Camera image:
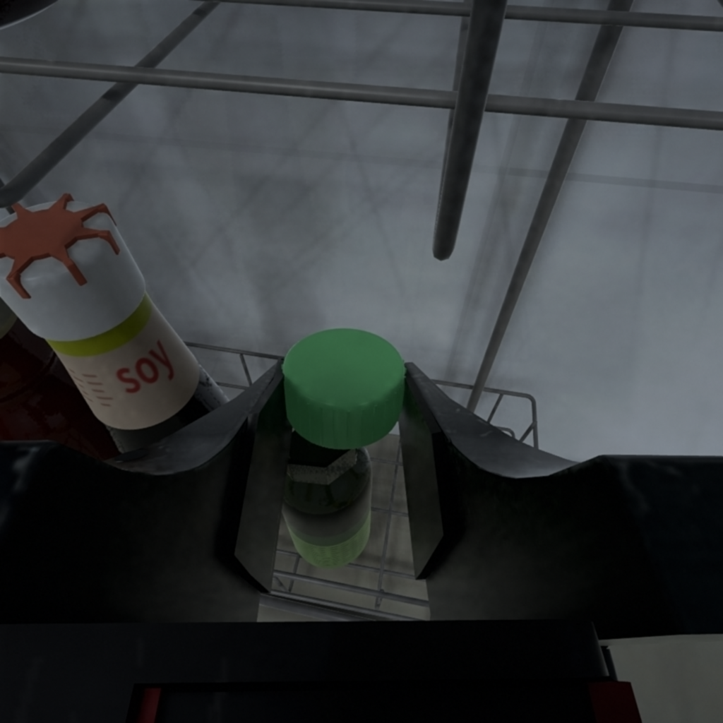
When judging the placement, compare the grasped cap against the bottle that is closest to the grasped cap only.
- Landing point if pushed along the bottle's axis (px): (344, 419)
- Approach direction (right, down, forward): [0.00, 0.59, 0.81]
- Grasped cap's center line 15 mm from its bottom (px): (344, 369)
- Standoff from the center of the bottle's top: 10 mm
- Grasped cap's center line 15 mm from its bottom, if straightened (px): (341, 378)
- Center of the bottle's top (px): (315, 424)

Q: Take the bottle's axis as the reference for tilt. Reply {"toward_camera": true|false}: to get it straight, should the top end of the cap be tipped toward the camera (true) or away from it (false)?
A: {"toward_camera": true}
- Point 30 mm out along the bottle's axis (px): (305, 373)
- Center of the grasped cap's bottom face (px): (343, 404)
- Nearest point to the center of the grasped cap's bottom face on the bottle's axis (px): (312, 409)
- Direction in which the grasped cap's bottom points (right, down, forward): [-0.03, 0.77, 0.64]
